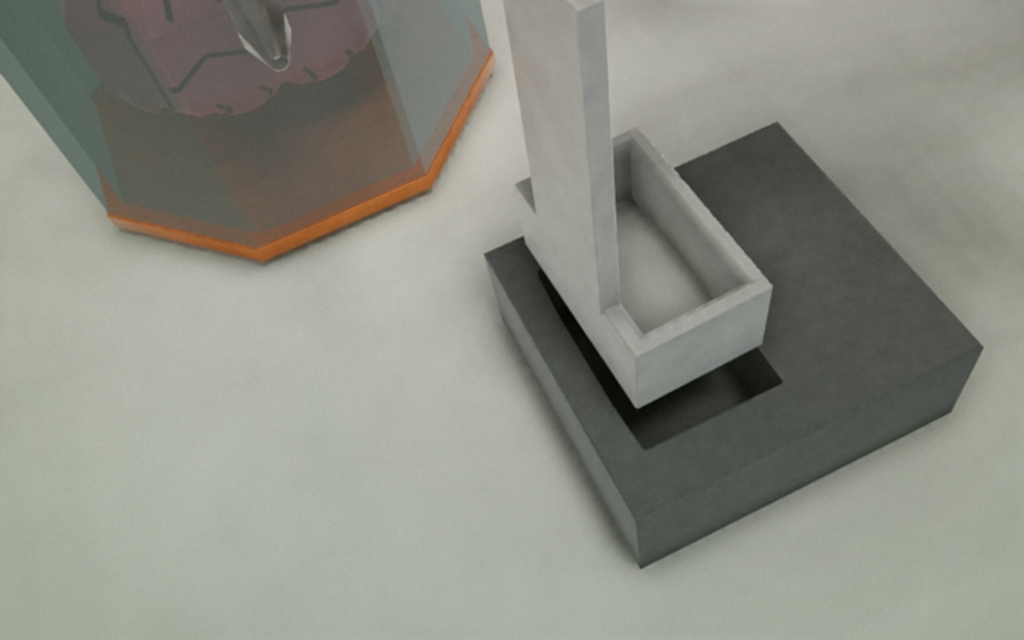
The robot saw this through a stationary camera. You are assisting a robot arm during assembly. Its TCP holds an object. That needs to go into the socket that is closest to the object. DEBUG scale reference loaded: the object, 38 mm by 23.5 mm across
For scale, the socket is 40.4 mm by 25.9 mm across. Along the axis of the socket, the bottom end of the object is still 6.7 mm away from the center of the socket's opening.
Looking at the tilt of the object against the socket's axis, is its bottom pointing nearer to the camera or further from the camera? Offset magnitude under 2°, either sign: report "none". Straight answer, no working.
none

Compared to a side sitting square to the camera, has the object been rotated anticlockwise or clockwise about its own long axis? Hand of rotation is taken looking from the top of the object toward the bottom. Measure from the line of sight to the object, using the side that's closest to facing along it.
Anticlockwise

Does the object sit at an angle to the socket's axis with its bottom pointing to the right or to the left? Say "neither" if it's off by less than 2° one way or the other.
neither

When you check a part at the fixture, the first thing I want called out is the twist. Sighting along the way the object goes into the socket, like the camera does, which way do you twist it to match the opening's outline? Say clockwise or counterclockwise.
clockwise

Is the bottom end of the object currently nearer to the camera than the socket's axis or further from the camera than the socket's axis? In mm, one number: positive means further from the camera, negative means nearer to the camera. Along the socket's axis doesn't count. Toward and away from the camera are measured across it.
+2

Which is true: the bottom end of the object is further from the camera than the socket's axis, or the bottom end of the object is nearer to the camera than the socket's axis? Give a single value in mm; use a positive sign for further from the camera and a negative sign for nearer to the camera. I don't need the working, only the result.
+2
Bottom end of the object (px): [637, 291]
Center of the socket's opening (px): [651, 324]
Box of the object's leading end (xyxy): [524, 188, 763, 409]
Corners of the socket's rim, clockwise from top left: [532, 272], [659, 214], [783, 382], [640, 452]
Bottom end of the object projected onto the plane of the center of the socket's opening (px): [639, 313]
